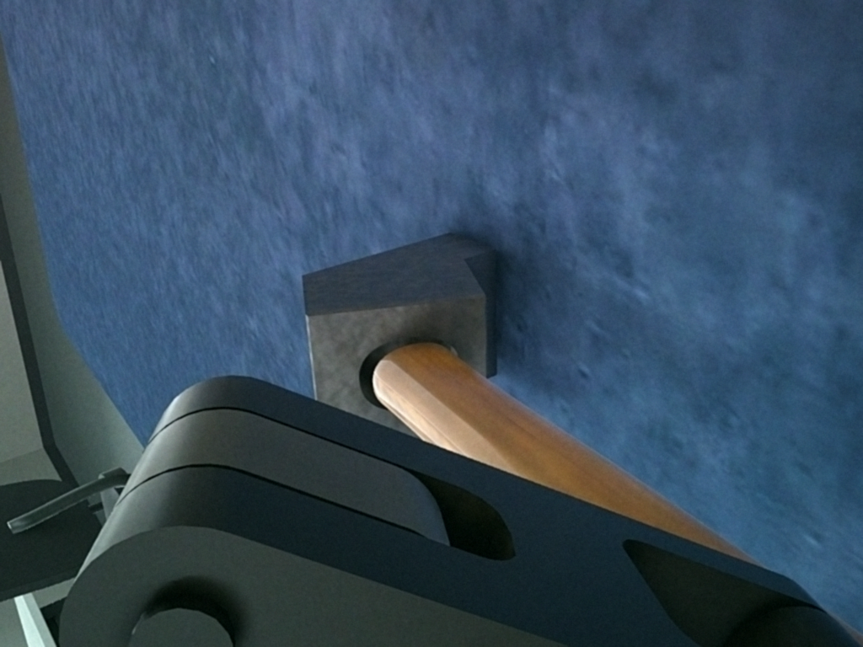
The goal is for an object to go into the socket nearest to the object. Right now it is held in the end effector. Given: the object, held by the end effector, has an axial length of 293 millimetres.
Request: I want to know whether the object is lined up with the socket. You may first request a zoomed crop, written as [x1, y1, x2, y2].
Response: [250, 190, 630, 570]
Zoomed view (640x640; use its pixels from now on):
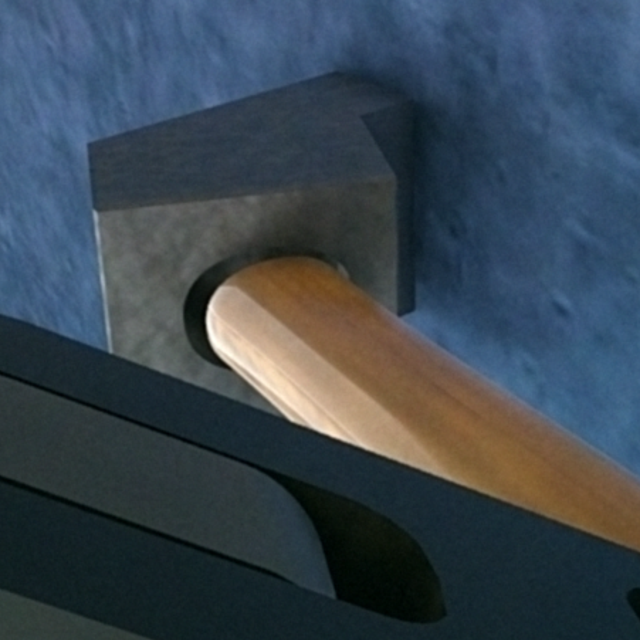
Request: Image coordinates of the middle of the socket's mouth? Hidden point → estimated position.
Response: [269, 310]
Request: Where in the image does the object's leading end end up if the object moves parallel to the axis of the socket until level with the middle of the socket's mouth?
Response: [270, 297]
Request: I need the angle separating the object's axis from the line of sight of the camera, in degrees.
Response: 25°
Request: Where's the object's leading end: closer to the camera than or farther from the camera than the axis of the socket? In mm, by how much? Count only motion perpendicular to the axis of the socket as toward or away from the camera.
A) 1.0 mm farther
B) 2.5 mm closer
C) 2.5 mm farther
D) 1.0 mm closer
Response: B
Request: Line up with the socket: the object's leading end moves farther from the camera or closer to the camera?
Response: farther
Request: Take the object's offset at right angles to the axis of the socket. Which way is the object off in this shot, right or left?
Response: It's off to the right.
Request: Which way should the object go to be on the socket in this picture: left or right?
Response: left
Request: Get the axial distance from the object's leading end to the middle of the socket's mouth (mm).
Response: 5.3 mm
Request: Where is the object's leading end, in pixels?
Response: [274, 310]
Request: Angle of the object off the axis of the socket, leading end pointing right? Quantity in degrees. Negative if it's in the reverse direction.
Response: -13
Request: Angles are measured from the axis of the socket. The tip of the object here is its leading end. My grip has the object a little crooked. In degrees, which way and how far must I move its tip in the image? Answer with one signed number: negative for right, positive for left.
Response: -13°
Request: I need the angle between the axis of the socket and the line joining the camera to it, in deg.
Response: 29°
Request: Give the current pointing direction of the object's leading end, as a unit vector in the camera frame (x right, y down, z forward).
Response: [-0.34, -0.22, 0.91]
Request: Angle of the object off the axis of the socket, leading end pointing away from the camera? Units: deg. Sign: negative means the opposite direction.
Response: 7
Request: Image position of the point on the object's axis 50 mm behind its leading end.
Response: [383, 400]
